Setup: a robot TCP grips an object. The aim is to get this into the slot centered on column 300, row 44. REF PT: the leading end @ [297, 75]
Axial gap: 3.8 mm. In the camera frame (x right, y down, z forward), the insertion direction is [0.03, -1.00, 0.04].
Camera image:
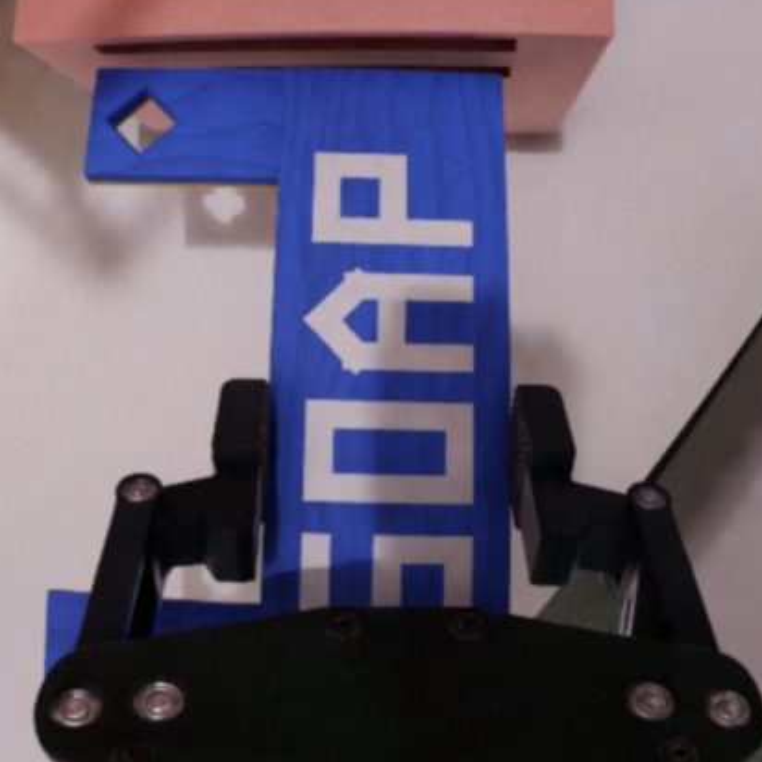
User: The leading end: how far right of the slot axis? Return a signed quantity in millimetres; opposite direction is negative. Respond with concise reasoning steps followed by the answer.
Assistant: Leading end at [297, 75], slot at [300, 44]
Gap along the axis ≈ 3.8 mm
Pushed straight in, it lands at [298, 57]
Its miss has a component of 1.4 px left
Scale that way ≈ 4.99 px/mm
Offset = 1.4 / 4.99 = 0.3 mm
So: -0.3
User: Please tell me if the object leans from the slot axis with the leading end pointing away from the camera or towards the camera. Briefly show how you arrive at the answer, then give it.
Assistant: If it were straight, the object would be seen about 76° from end-on
It's seen about 62° from end-on
Its tail end leans 76 - 62 = 14° towards the camera, so its leading end points away from the camera
So: Away
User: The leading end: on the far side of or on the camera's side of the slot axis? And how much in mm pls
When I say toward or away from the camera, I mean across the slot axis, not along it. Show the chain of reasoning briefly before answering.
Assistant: Leading end at [297, 75], slot at [300, 44]
Gap along the axis ≈ 3.8 mm
Pushed straight in, it lands at [298, 57]
Its miss has a component of 13.2 px away from the camera
Scale that way ≈ 1.33 px/mm
Offset = 13.2 / 1.33 = 9.9 mm
So: Far side, 9.9 mm
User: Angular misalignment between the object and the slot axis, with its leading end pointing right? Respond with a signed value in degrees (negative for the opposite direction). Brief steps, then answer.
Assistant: Leading end at [297, 75]
50 mm back along its center line: [286, 313]
If it were straight, that would be at [290, 320]
The difference has a component of 3.6 px left
At about 5.16 px/mm, that's 3.6 / 5.16 = 0.7 mm
Its tail end leans asin(0.7 / 50) = 1° that way, so its leading end points right
So: 1
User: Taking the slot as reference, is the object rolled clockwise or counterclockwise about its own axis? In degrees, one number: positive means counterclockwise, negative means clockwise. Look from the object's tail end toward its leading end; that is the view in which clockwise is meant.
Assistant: -6
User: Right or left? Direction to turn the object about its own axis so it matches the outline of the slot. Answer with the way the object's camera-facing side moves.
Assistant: Left
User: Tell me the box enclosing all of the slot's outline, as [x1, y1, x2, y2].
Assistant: [91, 37, 519, 54]
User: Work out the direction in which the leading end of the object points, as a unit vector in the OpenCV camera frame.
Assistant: [0.03, -0.96, 0.28]
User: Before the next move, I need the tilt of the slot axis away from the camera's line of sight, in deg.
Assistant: 74°
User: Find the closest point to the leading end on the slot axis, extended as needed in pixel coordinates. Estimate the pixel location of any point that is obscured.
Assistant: [299, 63]
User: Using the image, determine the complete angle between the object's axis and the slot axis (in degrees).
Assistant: 14°
